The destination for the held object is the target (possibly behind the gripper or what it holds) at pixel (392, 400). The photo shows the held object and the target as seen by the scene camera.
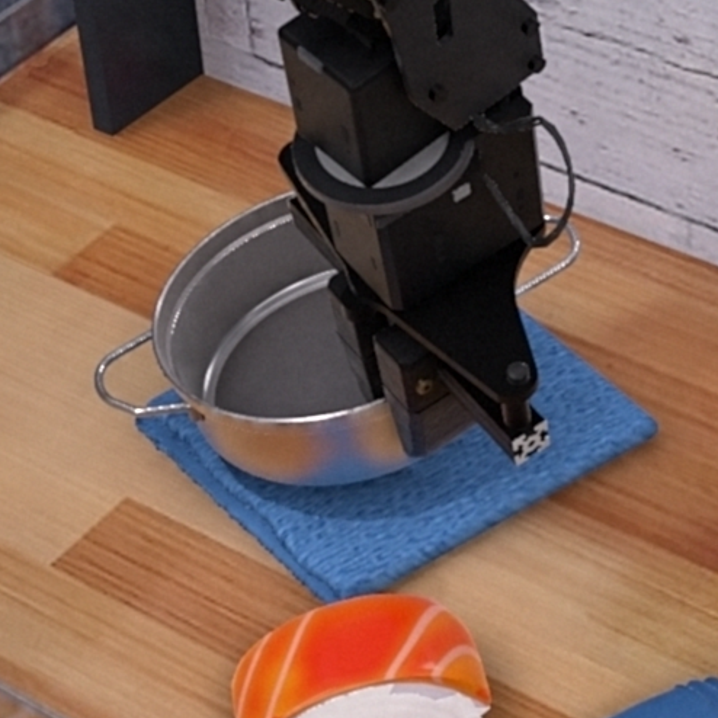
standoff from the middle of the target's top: 10.6 mm
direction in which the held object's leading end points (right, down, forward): [0.19, 0.74, 0.65]
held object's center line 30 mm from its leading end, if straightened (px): (346, 290)
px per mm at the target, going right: 3.5
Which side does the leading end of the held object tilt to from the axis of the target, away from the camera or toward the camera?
away
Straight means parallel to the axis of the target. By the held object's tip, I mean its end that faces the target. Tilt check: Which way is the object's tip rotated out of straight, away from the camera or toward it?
The tip is rotated 3° away from the camera.
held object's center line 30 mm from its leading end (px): (328, 296)
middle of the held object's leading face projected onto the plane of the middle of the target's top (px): (355, 402)
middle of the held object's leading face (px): (353, 374)
